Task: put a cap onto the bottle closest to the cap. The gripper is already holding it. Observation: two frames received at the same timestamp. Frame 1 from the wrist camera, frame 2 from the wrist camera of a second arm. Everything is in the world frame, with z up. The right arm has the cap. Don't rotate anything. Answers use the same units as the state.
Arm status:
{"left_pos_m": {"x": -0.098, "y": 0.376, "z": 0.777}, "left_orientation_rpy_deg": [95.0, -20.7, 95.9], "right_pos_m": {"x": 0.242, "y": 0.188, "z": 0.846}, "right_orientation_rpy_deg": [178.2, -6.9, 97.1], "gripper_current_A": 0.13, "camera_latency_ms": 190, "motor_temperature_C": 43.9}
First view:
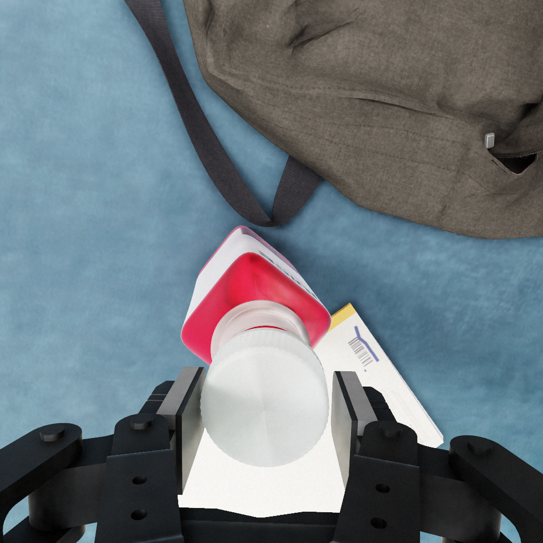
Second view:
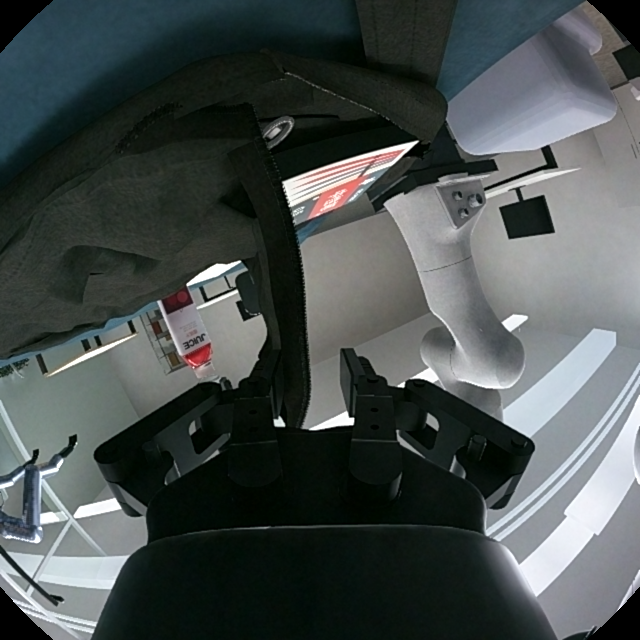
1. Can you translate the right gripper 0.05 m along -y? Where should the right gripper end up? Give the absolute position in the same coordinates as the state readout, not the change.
{"x": 0.242, "y": 0.138, "z": 0.846}
